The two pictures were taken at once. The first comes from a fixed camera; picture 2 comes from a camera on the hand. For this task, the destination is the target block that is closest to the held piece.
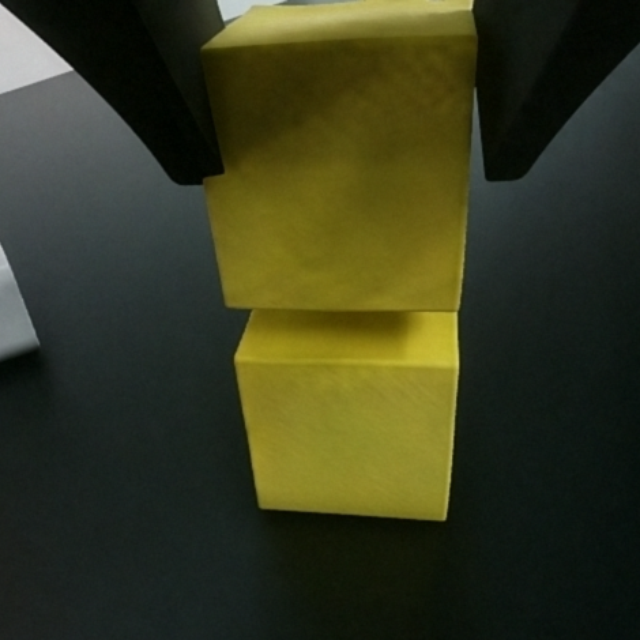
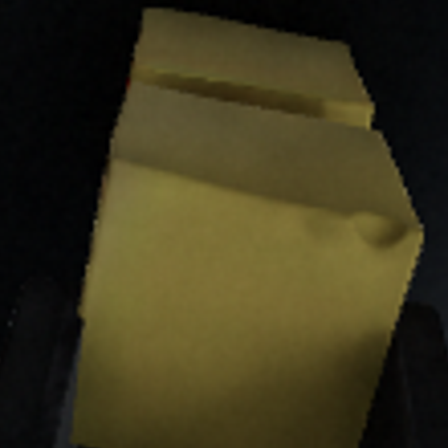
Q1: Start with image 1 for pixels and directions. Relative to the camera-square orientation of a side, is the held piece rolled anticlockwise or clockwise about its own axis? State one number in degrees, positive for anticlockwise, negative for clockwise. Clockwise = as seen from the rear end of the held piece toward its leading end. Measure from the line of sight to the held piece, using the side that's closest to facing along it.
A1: -7
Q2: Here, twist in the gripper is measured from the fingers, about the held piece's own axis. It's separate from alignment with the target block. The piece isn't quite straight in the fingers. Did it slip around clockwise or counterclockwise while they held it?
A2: It slipped around clockwise, 7 degrees.
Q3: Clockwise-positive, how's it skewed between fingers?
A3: +7°
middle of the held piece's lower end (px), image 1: (351, 258)
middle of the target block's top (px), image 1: (352, 301)
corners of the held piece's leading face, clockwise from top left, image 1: (270, 216), (457, 215), (461, 316), (222, 311)
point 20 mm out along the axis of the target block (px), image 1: (348, 185)
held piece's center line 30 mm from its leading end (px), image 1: (344, 54)
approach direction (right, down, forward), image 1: [0.07, 0.79, 0.61]
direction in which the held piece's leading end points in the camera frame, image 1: [0.07, 0.80, 0.60]
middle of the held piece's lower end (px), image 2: (230, 226)
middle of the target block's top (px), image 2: (230, 202)
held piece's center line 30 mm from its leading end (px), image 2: (232, 326)
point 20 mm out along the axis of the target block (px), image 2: (230, 259)
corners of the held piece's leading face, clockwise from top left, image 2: (128, 79), (384, 128), (325, 358), (83, 314)
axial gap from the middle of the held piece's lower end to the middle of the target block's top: 8.1 mm
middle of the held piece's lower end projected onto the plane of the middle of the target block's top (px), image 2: (230, 204)
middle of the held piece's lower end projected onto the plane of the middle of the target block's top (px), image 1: (353, 302)
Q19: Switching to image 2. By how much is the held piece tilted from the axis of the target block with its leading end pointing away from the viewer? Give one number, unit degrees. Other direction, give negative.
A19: 0
